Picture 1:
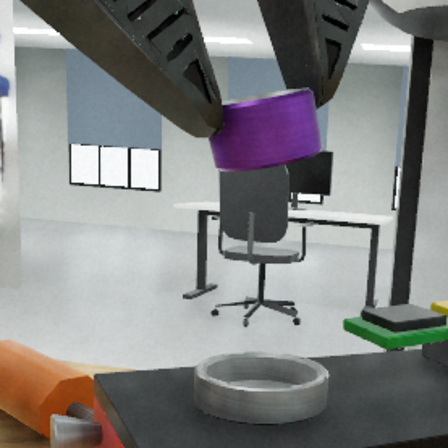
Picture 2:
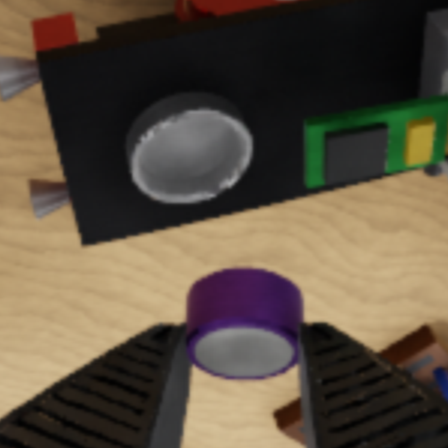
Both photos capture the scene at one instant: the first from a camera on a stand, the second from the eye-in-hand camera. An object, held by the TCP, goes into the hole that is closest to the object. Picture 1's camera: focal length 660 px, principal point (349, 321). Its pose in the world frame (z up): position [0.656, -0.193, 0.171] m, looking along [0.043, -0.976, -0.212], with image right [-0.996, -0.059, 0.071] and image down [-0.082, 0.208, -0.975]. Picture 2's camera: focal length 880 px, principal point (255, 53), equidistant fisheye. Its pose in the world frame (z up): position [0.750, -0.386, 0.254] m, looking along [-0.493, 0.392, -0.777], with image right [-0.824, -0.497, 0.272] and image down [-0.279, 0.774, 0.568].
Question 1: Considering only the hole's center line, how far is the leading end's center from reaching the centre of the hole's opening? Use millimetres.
35.4 mm
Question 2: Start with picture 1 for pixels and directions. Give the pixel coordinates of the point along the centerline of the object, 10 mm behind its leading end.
(257, 96)
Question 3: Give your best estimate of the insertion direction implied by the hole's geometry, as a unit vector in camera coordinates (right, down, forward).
[-0.07, 0.97, 0.21]
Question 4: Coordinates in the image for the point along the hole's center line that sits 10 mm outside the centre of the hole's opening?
(265, 312)
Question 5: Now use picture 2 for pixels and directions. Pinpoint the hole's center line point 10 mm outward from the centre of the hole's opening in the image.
(205, 196)
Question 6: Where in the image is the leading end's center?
(245, 298)
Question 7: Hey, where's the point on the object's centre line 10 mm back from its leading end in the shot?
(243, 353)
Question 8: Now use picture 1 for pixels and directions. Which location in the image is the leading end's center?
(269, 159)
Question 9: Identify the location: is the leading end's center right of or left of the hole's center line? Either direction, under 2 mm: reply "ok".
ok
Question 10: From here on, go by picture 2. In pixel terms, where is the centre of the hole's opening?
(192, 159)
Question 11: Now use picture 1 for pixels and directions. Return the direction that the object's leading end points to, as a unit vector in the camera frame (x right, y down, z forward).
[0.16, 0.91, 0.38]
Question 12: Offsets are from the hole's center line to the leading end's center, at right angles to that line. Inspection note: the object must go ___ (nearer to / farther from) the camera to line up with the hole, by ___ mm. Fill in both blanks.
Nearer to, 1.9 mm
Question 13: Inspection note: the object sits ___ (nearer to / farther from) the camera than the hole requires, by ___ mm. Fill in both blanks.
Farther from, 1.9 mm
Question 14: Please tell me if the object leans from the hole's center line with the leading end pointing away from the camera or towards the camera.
away
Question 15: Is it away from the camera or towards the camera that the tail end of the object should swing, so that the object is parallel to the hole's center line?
away
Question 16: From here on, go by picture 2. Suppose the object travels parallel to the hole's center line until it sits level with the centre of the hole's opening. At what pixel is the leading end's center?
(193, 151)
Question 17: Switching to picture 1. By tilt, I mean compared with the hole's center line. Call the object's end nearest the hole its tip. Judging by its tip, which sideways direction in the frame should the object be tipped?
Left
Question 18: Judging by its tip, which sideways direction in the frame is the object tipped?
Right
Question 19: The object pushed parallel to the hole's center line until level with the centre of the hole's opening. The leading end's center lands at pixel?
(260, 365)
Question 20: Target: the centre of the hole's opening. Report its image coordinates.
(262, 368)
